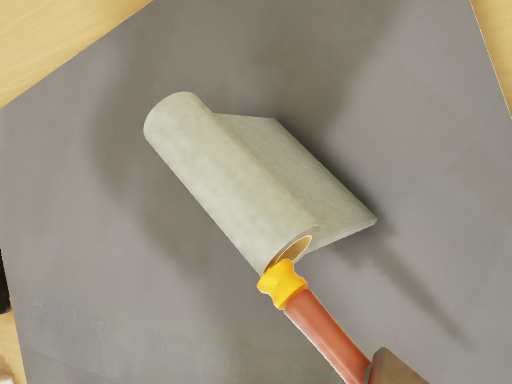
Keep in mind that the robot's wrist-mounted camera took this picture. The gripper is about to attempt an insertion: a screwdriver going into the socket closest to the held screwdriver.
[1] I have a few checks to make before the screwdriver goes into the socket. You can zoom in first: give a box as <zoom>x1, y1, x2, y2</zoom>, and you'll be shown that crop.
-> <zoom>210, 190, 400, 380</zoom>
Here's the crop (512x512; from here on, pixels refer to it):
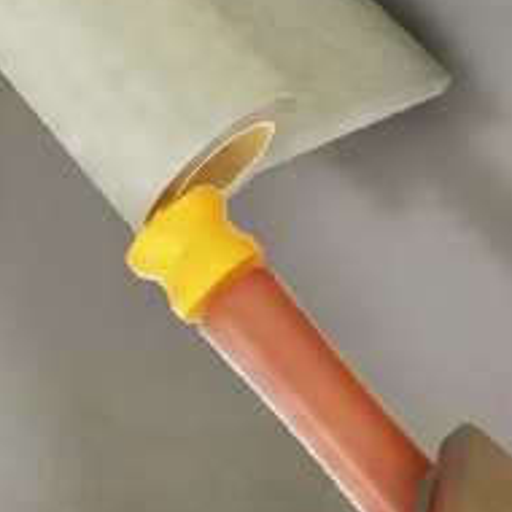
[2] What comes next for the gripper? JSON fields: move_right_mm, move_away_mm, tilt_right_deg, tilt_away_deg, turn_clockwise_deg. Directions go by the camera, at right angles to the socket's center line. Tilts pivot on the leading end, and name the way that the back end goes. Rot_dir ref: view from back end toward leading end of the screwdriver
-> {"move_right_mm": 7.6, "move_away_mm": 5.1, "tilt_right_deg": 0, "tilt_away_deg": -2, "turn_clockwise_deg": 0}
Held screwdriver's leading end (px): [166, 219]
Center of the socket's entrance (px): [222, 170]
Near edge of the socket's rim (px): [212, 156]
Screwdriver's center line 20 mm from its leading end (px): [301, 376]
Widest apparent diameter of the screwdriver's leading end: 115 px
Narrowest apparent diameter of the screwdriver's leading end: 27 px
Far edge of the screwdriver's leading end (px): [176, 228]
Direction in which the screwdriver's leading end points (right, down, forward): [-0.63, -0.68, 0.37]
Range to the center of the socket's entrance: 13.5 cm
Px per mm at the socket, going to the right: 9.5
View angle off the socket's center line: 75 degrees
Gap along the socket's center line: 1 mm
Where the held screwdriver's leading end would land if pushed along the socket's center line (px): [158, 209]
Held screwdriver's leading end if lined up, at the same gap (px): [230, 180]
